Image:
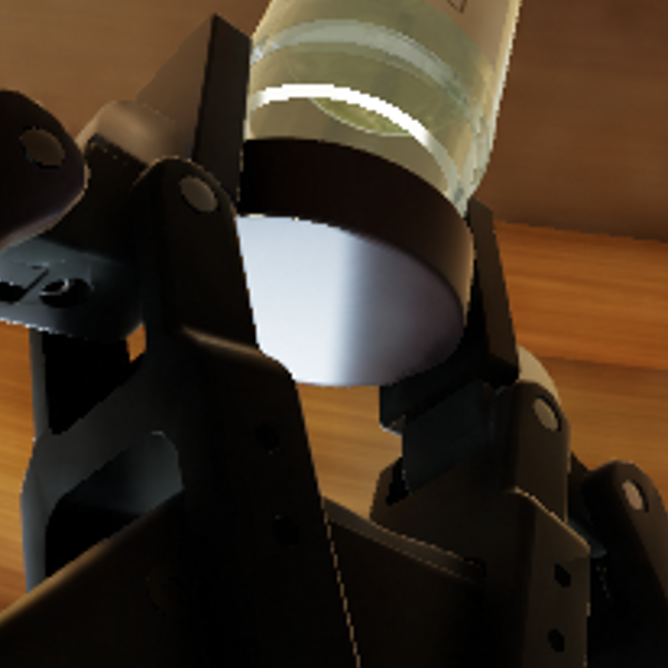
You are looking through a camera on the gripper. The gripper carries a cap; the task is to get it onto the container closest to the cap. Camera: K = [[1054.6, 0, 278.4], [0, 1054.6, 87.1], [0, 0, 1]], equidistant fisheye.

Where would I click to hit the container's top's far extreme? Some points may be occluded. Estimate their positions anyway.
(305, 267)

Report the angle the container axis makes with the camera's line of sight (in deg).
47.1 degrees

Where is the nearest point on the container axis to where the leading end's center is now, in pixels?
(318, 232)

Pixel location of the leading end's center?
(317, 239)

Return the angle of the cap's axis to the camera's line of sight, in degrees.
55.8 degrees

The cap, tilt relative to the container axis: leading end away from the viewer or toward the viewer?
Toward

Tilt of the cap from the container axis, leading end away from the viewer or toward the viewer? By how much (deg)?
Toward, 5.5 degrees

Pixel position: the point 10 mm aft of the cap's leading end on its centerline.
(303, 298)

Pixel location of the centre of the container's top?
(334, 189)

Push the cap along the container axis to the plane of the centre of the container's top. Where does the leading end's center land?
(333, 196)

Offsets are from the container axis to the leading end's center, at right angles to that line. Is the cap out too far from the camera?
Yes

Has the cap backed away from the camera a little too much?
Yes

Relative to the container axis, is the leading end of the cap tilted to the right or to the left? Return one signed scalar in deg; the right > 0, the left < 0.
-6.1

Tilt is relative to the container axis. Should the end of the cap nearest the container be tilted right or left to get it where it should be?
right

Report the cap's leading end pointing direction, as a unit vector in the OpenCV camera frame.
[0.20, -0.72, 0.67]

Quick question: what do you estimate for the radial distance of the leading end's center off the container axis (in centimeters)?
0.15 cm

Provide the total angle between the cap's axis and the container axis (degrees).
8.2 degrees
